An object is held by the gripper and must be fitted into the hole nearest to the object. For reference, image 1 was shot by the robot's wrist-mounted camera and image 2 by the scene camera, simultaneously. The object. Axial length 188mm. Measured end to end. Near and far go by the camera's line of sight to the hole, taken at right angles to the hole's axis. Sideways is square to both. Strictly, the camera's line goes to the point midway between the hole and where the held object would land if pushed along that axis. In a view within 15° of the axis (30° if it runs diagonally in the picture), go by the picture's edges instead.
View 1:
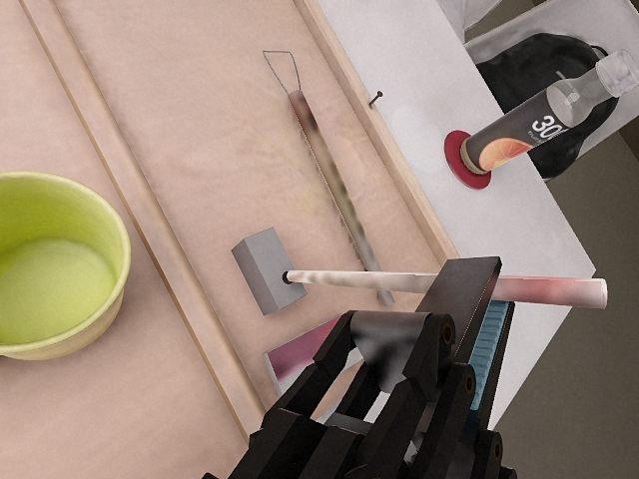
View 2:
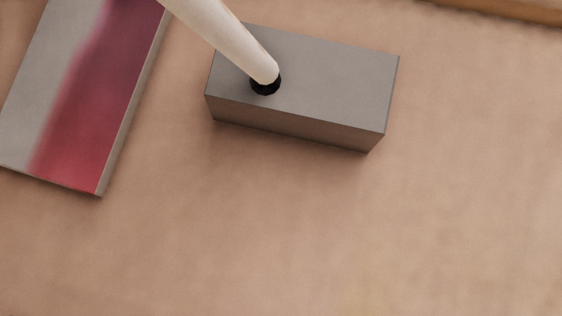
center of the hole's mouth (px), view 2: [265, 80]

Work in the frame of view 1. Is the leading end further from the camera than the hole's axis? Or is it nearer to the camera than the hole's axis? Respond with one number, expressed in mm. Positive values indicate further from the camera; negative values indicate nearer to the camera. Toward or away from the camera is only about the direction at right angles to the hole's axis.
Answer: 0
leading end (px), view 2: [266, 71]
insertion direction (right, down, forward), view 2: [-0.02, 0.18, 0.98]
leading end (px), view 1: [291, 275]

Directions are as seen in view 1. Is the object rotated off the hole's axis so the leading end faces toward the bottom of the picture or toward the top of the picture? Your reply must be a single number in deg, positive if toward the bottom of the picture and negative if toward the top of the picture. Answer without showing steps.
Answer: -17.9
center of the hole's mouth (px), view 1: [288, 277]
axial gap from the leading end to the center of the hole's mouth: 7 mm
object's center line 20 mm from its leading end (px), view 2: [242, 49]

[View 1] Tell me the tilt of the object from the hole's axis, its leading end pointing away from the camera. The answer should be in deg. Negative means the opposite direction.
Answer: -4.9

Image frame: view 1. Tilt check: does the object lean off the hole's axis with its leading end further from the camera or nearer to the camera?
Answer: nearer
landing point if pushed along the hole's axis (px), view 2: [266, 78]
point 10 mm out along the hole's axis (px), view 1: [293, 274]
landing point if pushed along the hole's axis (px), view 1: [287, 277]
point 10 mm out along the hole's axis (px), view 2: [265, 69]
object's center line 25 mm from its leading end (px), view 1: [313, 277]
